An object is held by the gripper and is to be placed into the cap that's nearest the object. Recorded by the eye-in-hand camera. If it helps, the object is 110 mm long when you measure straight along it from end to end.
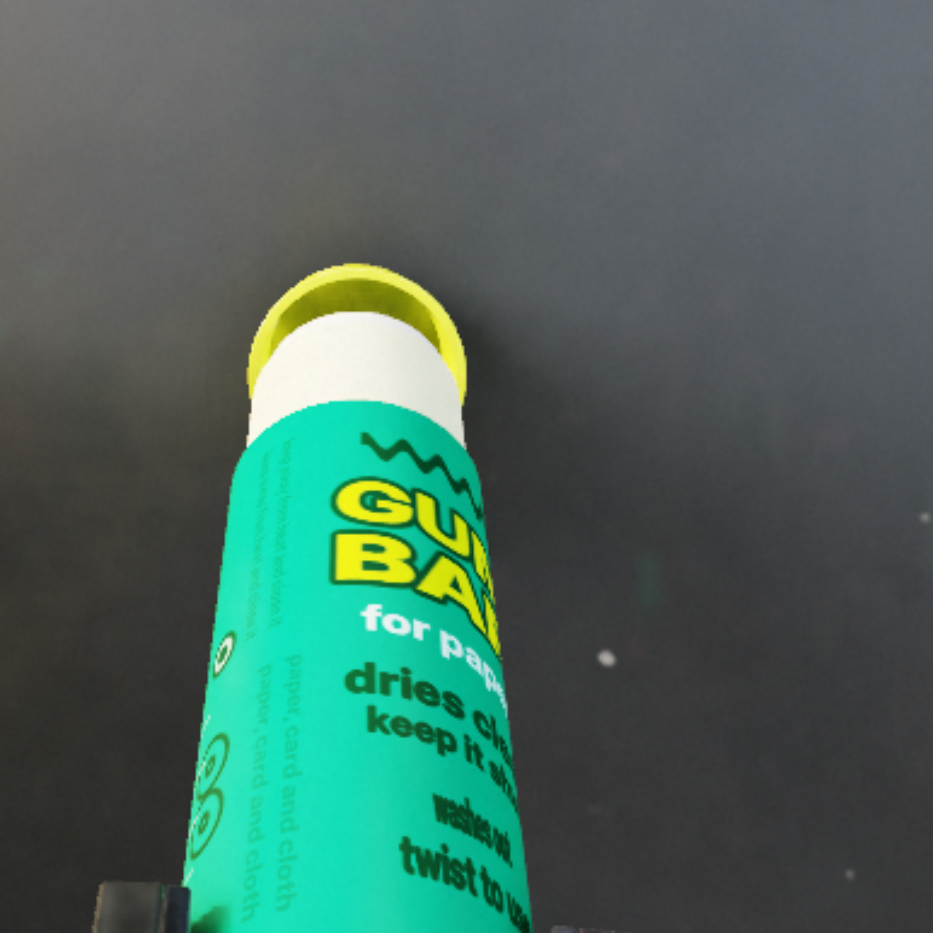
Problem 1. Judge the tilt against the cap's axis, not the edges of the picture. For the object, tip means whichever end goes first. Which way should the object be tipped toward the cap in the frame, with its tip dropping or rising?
dropping
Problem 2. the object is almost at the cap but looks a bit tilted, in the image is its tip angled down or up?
its tip is angled up.
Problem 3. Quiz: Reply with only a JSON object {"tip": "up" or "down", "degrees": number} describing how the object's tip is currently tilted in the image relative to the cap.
{"tip": "up", "degrees": 28}
